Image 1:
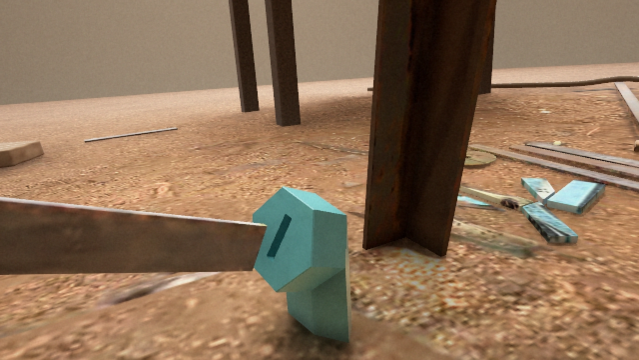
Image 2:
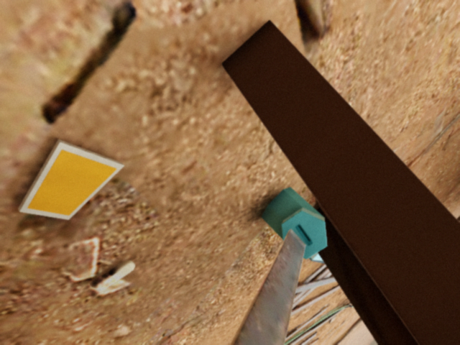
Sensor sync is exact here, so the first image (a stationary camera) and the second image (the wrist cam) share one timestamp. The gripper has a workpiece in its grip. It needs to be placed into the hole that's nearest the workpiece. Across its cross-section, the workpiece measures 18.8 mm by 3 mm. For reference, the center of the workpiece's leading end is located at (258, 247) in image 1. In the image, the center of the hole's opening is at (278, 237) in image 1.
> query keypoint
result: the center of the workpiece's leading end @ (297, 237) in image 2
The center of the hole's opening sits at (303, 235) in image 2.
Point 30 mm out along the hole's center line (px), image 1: (216, 232)
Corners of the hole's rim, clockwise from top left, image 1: (285, 213), (292, 218), (272, 262), (266, 256)
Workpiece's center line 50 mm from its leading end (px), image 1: (122, 241)
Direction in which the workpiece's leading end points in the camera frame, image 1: [0.67, 0.16, 0.72]
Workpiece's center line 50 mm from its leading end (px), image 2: (292, 251)
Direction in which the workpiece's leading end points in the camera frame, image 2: [0.25, -0.03, 0.97]
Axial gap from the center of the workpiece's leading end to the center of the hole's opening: 12 mm
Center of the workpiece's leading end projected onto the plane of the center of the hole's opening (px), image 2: (298, 234)
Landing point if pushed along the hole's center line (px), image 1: (281, 249)
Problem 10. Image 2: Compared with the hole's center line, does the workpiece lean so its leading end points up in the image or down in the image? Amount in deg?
Down, 1 degree
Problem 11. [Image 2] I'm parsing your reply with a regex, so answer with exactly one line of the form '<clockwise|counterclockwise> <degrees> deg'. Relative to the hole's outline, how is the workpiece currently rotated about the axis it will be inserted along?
counterclockwise 7 deg
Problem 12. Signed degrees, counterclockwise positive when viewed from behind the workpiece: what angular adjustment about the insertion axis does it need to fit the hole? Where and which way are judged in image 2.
-7
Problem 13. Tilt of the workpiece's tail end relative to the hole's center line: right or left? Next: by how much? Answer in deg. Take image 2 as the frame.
Left, 1 degree
